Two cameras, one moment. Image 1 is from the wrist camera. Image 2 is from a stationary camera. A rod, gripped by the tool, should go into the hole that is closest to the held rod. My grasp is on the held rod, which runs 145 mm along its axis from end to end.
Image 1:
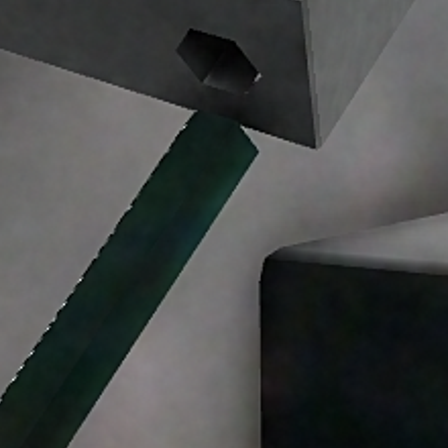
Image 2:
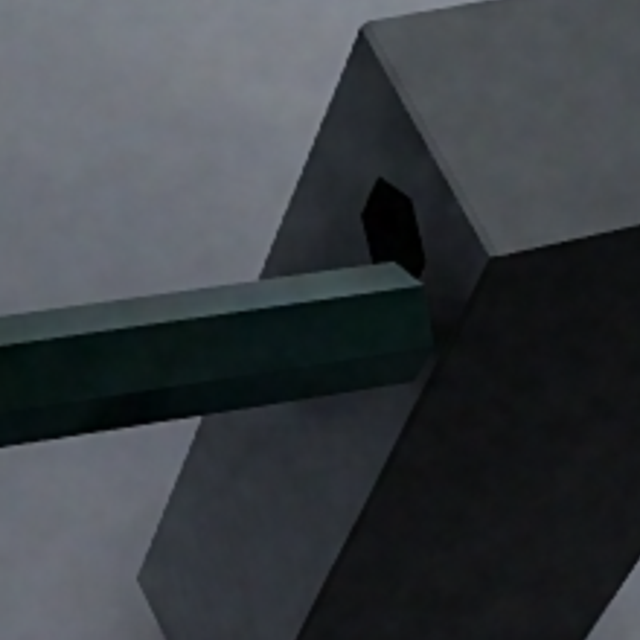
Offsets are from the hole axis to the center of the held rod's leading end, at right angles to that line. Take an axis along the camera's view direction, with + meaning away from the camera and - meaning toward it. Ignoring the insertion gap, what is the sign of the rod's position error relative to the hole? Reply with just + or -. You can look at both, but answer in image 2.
-

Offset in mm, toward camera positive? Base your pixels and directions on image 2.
5 mm

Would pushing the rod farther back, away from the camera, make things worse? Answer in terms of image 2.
No

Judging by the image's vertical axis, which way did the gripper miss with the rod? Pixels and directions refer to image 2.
Down

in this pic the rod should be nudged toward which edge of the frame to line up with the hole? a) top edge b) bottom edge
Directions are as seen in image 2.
a

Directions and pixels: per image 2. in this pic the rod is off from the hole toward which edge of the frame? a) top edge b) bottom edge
b

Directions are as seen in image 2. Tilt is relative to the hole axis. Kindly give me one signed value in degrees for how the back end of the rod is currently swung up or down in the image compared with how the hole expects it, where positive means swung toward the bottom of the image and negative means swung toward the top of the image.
-4°

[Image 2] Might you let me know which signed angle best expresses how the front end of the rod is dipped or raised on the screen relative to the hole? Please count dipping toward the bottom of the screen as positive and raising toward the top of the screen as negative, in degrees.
+4°
